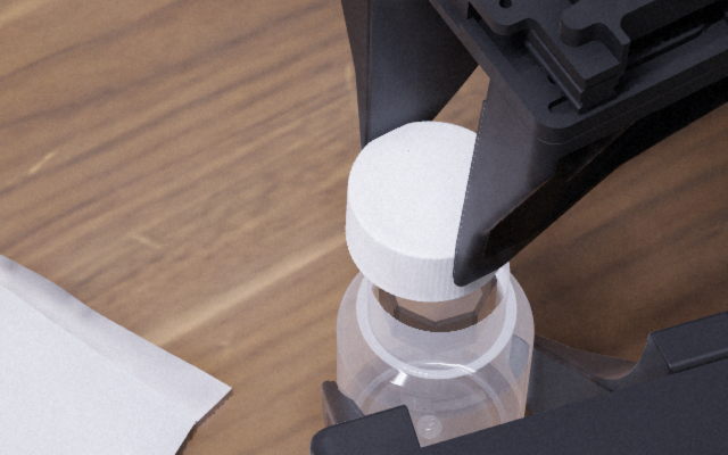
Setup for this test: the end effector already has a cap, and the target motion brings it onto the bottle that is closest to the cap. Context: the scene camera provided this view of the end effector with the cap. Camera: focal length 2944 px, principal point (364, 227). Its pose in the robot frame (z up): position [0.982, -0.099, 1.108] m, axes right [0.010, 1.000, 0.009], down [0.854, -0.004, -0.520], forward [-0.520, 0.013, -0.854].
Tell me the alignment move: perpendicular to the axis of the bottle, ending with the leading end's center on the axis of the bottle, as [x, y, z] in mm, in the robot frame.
[9.0, 2.2, 0.0]
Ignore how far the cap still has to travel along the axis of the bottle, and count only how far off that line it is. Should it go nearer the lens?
Yes
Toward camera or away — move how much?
8.8 mm toward the camera.
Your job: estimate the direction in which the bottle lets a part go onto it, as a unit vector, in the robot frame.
[0.00, 0.00, -1.00]
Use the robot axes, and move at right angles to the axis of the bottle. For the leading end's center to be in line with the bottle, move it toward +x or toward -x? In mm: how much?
+x, 9.0 mm
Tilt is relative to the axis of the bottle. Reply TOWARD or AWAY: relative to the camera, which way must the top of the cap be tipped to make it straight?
TOWARD
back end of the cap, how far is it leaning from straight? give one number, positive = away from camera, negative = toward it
+3°
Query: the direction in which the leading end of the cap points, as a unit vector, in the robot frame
[0.04, -0.02, -1.00]
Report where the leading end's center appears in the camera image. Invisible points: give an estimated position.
(427, 232)
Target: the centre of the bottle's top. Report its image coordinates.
(438, 275)
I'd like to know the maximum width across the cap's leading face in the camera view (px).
165 px
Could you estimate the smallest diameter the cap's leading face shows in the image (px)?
136 px
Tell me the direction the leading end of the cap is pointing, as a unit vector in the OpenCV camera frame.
[-0.03, 0.56, 0.83]
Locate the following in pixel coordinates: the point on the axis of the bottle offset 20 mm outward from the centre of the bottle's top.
(441, 229)
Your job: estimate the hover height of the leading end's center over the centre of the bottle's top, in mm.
3.5 mm
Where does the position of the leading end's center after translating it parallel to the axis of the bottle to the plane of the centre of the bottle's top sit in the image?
(427, 240)
